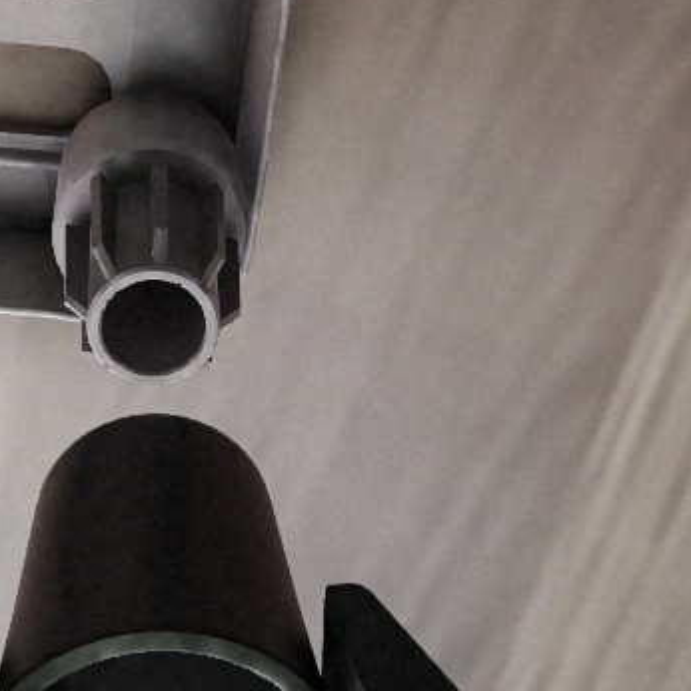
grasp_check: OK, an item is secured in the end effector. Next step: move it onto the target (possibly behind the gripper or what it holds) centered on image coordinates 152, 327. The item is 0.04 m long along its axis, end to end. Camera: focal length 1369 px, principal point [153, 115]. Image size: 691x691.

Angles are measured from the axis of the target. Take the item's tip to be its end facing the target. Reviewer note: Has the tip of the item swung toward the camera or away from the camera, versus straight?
The tip has swung 8.0° away from the camera.

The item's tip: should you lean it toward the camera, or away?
toward

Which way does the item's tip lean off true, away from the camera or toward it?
Away

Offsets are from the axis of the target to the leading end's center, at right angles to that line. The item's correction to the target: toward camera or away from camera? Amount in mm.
Toward camera, 10 mm.
